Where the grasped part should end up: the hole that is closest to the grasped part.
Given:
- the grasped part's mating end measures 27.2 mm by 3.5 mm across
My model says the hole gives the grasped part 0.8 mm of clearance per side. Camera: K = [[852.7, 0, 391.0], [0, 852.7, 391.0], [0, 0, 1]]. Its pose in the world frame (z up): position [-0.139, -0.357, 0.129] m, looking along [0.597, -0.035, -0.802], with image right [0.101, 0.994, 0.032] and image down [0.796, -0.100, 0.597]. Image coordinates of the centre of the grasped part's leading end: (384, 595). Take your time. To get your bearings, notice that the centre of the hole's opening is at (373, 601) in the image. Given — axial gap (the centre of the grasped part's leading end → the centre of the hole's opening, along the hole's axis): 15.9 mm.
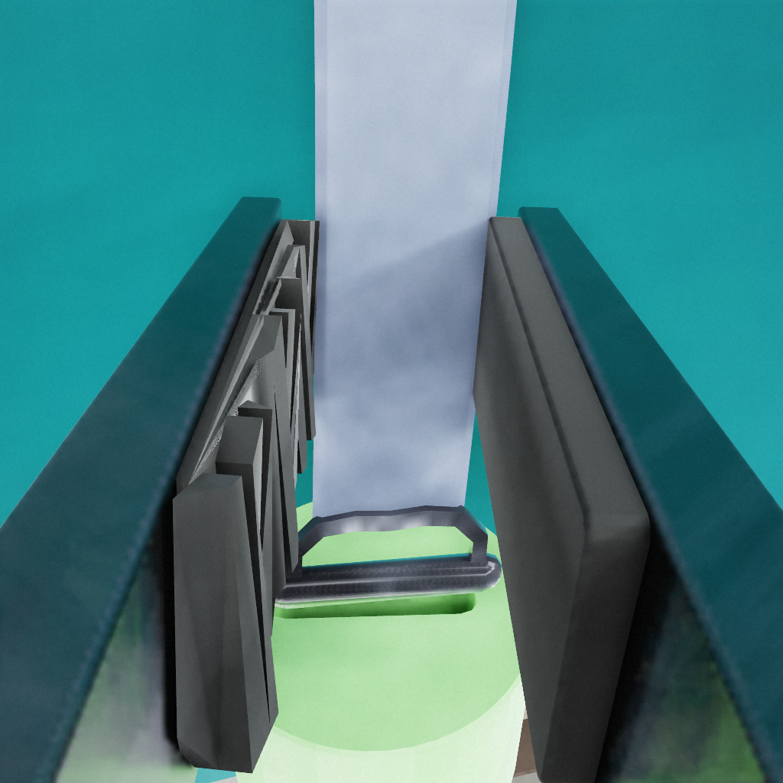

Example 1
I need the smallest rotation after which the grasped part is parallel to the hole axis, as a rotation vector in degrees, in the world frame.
[1, 9, 0]

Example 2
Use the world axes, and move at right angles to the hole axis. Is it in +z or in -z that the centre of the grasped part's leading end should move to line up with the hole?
-z

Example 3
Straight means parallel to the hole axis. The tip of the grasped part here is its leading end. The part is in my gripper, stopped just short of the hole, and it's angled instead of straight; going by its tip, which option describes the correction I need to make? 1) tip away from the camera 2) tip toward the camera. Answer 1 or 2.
1

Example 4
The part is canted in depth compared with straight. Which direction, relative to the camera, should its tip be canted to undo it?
Away from the camera

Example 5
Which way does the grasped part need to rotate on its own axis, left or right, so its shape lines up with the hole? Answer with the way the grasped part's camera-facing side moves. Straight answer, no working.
Left

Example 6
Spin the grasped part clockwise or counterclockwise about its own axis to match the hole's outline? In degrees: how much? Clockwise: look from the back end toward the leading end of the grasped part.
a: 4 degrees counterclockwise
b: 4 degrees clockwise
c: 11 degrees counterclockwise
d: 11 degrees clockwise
b

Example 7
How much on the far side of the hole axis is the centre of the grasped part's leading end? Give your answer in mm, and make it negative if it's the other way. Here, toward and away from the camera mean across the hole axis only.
-12

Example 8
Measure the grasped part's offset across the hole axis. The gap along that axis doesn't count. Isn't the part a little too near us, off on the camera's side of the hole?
Yes

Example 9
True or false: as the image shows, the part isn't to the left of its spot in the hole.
True

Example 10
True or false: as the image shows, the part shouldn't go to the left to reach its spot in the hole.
False

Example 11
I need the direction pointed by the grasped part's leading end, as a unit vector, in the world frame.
[0.98, -0.10, 0.15]
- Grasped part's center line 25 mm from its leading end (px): (382, 408)
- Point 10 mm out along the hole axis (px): (372, 552)
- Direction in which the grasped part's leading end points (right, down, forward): [0.01, 0.88, 0.47]
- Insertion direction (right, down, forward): [0.00, 0.80, 0.60]
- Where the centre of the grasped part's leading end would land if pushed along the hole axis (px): (385, 677)
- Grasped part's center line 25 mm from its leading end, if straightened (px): (383, 429)
